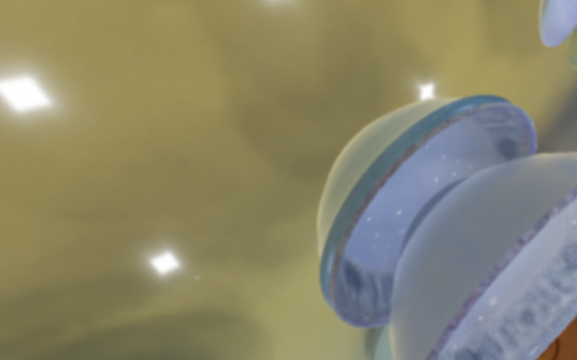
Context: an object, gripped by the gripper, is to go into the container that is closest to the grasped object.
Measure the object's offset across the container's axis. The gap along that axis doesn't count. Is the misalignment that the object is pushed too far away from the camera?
No

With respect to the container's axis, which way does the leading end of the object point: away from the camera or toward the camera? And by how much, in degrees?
away, 6°
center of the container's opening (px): (449, 231)
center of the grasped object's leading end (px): (450, 231)
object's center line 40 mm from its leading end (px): (526, 297)
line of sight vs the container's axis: 65°
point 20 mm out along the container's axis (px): (482, 259)
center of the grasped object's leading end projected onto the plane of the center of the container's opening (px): (440, 223)
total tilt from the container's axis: 6°
